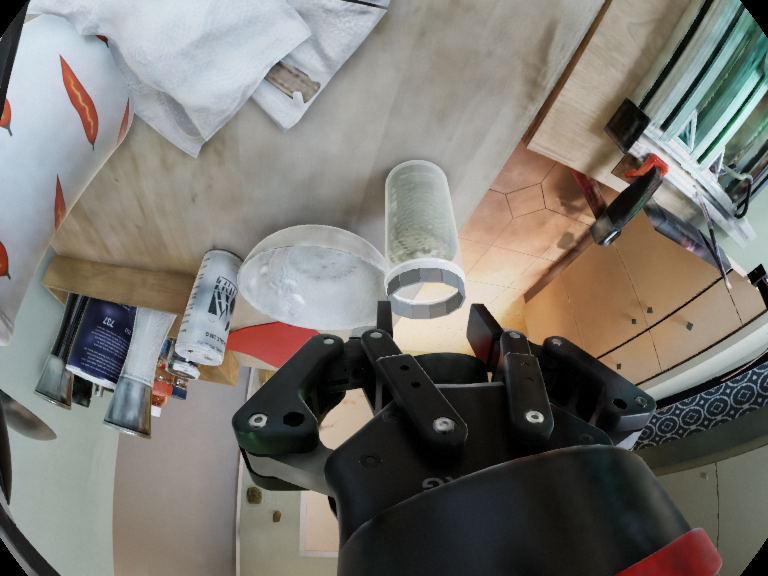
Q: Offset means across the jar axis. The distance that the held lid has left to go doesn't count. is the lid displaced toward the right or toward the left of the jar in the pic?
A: toward the right
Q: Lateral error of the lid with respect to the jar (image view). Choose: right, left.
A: Right
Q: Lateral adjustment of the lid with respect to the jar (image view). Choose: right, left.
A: Left
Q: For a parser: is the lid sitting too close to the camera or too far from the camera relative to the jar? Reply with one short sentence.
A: It is too close to the camera.
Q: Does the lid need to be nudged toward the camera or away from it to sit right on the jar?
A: Away from it
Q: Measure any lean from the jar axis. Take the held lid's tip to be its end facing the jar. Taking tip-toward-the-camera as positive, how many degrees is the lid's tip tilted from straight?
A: -7 degrees
